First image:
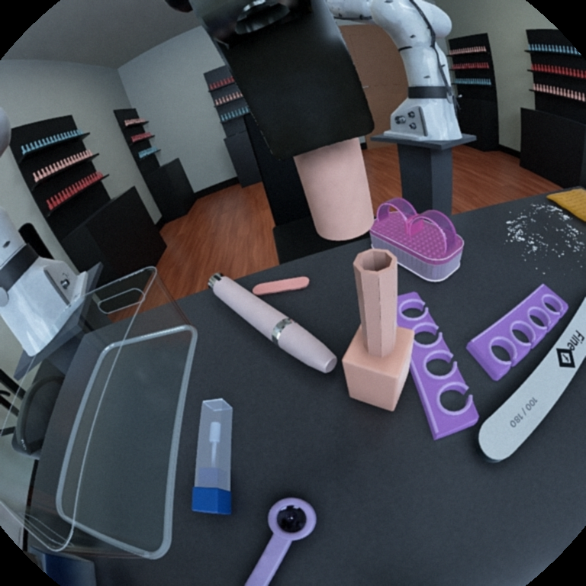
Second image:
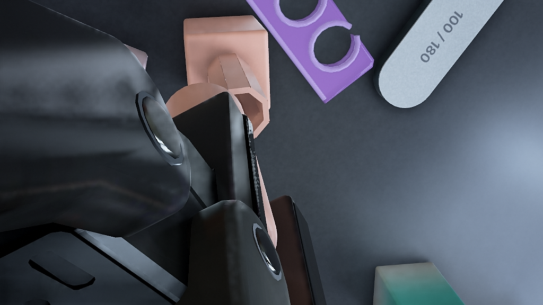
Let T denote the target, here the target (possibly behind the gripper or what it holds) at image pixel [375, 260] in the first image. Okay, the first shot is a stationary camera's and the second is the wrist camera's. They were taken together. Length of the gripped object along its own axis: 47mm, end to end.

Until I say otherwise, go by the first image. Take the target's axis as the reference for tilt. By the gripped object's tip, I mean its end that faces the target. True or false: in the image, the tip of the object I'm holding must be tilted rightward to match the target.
False
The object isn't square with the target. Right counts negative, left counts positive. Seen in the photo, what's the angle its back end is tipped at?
2°
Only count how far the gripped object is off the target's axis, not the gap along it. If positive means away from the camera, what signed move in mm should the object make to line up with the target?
-6 mm
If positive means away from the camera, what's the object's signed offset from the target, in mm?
+6 mm
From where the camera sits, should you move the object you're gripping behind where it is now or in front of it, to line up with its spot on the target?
In front
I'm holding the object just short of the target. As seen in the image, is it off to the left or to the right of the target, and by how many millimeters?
To the left, 8 mm
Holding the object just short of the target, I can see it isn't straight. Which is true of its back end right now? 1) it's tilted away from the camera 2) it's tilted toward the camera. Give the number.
2
